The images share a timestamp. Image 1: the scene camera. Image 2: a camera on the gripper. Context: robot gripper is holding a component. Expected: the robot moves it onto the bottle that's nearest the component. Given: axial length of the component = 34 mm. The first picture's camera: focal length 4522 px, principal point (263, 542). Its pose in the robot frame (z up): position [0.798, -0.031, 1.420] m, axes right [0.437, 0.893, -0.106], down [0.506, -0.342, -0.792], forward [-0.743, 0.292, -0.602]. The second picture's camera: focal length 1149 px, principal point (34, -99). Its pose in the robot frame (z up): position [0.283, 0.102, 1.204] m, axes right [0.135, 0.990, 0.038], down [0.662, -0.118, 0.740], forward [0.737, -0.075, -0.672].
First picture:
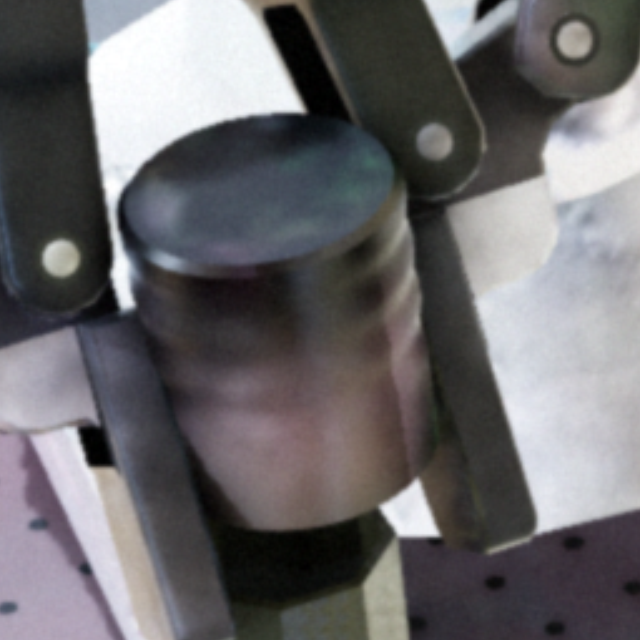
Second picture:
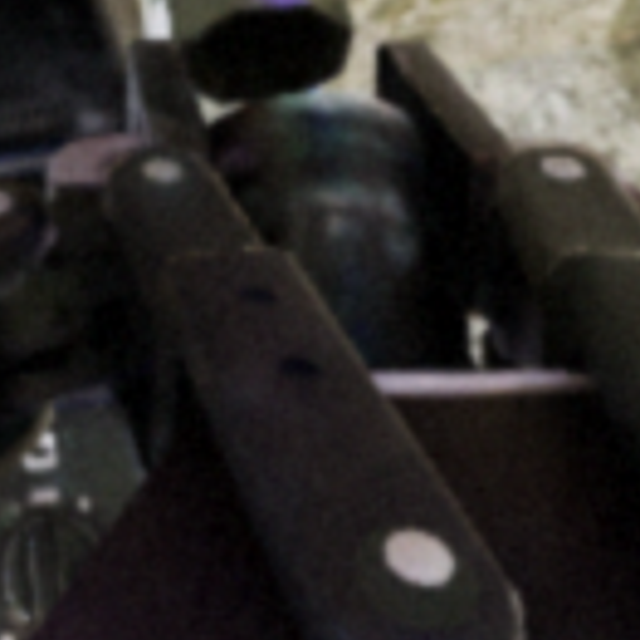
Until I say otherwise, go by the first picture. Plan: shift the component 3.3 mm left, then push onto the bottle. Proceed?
Yes. It's already straight, so go ahead.
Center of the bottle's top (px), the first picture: (282, 540)
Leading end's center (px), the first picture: (300, 444)
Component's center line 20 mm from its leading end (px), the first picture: (275, 297)
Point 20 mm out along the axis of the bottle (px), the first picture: (264, 397)
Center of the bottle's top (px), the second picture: (263, 58)
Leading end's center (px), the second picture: (300, 155)
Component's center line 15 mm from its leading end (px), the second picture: (319, 262)
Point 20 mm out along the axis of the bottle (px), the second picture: (290, 189)
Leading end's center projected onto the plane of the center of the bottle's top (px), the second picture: (281, 66)
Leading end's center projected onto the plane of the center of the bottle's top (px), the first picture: (312, 544)
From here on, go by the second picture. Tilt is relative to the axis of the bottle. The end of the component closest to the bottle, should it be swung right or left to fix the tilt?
It should be swung left.
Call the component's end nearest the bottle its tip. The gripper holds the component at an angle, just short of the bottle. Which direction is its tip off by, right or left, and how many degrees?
Right, 2 degrees
